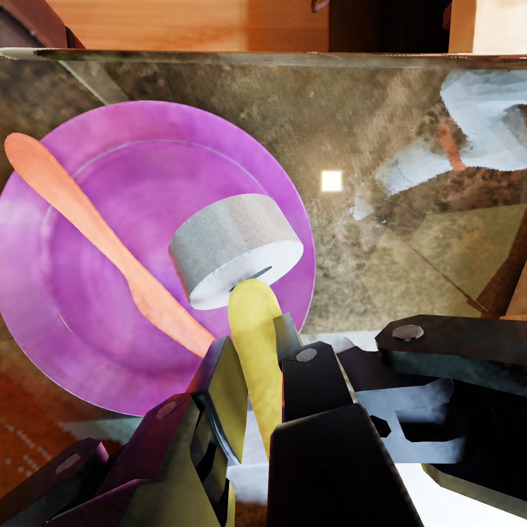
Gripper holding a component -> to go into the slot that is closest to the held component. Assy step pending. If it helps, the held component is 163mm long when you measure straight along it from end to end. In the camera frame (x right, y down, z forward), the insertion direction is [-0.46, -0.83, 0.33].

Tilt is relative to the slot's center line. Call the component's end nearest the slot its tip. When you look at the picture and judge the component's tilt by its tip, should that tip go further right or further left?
The tip should go further left.
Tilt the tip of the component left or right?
Left
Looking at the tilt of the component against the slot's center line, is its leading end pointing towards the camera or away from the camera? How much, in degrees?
1° away
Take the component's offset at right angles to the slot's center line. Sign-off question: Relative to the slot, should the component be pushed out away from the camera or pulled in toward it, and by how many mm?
Out away from the camera, 6 mm
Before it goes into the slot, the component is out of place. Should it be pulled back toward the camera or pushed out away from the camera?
Pushed out
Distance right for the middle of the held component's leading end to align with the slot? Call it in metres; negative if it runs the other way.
0.002
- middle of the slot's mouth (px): (249, 279)
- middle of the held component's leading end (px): (244, 280)
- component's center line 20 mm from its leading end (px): (257, 325)
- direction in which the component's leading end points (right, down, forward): [-0.29, -0.89, 0.36]
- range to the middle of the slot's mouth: 11.5 cm
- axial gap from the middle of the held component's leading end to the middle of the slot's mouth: 0.001 m
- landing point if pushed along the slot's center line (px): (243, 278)
